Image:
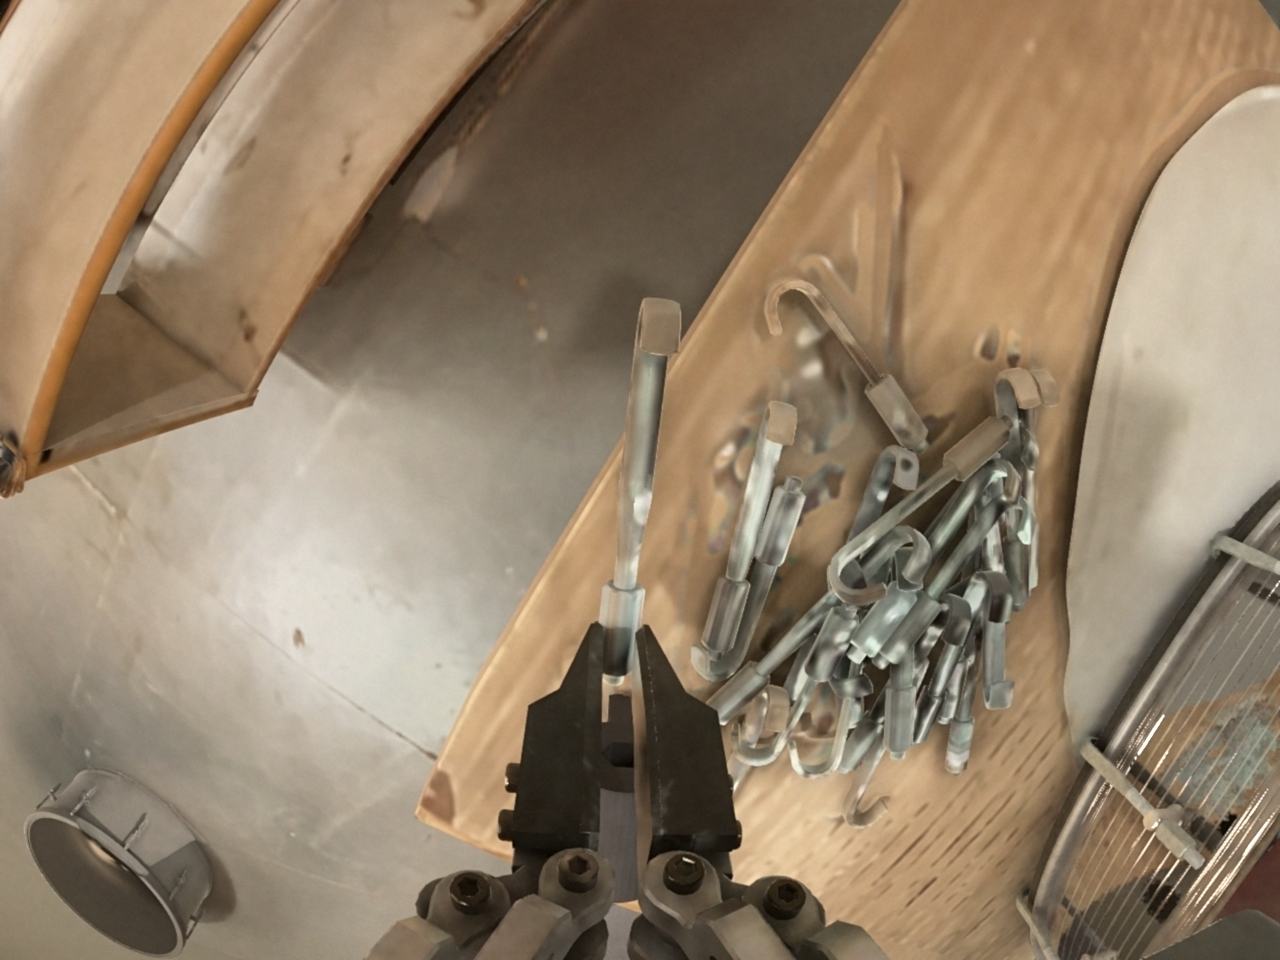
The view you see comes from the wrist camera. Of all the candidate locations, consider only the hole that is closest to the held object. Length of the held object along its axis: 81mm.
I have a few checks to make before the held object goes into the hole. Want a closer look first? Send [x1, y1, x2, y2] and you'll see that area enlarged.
[440, 530, 830, 920]
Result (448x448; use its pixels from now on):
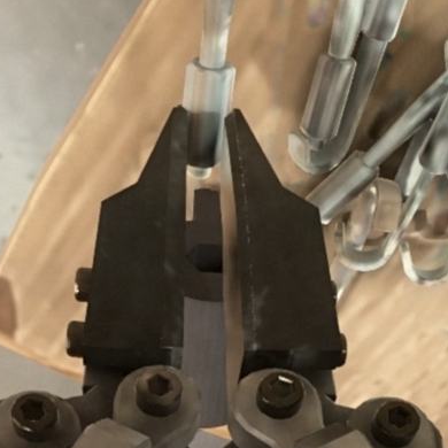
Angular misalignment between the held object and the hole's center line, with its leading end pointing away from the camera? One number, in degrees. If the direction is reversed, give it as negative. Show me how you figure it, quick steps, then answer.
Leading end at (198, 175)
30 mm back along its center line: (215, 30)
If it were straight, that would be at (213, 28)
The difference has a component of 1.0 px closer to the camera
At about 1.85 px/mm, that's 1.0 / 1.85 = 0.5 mm
Its back end leans asin(0.5 / 30) = 1° that way, so its leading end points farther from the camera
Answer: 1
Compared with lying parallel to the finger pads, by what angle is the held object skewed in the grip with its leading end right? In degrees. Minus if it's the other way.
-2
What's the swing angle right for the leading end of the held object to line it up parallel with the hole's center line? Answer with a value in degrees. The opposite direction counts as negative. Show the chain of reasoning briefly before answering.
Leading end at (198, 175)
30 mm back along its center line: (215, 30)
If it were straight, that would be at (213, 28)
The difference has a component of 2.5 px right
At about 5.67 px/mm, that's 2.5 / 5.67 = 0.4 mm
Its back end leans asin(0.4 / 30) = 1° that way, so its leading end points left
Answer: 1
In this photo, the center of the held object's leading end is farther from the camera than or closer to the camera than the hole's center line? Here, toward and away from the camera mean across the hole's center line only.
closer
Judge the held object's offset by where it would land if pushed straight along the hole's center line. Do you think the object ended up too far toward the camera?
Yes
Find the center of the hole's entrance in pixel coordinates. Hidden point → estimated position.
(212, 258)
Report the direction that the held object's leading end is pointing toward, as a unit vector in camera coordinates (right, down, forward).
[-0.12, 0.97, 0.23]
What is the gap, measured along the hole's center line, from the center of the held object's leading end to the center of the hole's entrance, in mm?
25.4 mm
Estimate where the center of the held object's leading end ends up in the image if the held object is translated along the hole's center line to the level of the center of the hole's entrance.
(188, 278)
